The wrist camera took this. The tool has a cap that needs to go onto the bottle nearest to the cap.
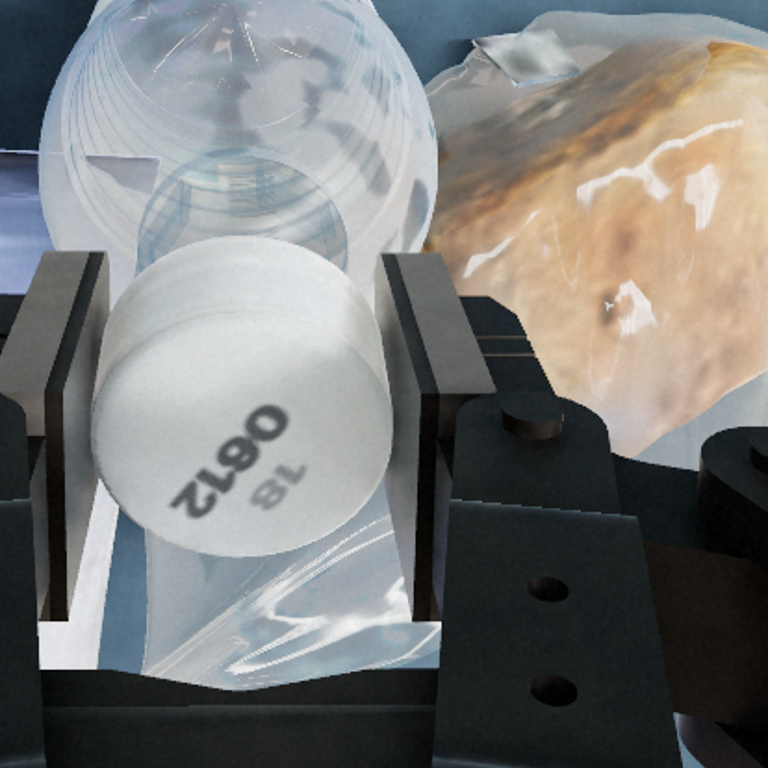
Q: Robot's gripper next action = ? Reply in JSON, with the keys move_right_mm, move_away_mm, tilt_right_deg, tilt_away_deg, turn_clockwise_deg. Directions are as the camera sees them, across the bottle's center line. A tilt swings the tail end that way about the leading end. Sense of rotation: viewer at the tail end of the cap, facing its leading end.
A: {"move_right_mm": 0.5, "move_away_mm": -3.4, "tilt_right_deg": 1, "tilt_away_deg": -9, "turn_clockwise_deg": 0}
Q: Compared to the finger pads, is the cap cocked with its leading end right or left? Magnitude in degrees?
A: 0°
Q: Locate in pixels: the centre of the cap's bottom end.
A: (241, 350)
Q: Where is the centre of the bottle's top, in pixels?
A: (244, 299)
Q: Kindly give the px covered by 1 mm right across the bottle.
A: 8.8
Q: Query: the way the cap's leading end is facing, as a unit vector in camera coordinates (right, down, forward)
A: [-0.02, -0.40, 0.92]
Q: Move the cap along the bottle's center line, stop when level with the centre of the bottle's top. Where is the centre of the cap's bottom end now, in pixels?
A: (241, 327)
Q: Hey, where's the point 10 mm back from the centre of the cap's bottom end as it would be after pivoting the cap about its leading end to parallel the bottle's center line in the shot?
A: (243, 394)
